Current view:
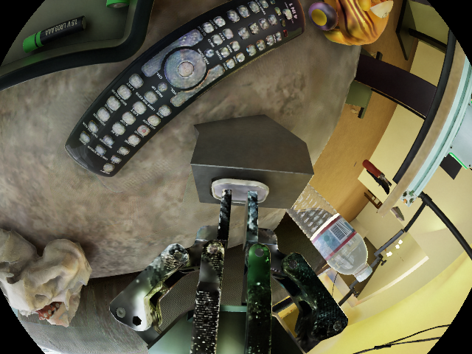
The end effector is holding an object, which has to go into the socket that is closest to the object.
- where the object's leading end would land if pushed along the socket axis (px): (240, 186)

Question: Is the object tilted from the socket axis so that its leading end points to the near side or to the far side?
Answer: near side

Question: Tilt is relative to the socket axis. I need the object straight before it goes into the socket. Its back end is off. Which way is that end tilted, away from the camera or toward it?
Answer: Away from the camera.
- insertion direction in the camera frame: [0.06, -0.81, 0.59]

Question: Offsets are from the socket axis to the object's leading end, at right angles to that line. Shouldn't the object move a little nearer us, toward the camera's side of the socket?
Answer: No

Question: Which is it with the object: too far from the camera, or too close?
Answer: Too close to the camera, 5.9 mm.
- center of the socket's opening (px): (236, 190)
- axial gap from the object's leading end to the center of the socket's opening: 3.2 mm
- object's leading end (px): (239, 190)

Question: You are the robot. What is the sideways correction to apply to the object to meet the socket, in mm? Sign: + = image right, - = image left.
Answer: -2.9 mm

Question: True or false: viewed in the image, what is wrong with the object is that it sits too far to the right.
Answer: True
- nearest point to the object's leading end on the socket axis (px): (235, 194)
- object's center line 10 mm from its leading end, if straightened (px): (239, 202)
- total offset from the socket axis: 6.5 mm
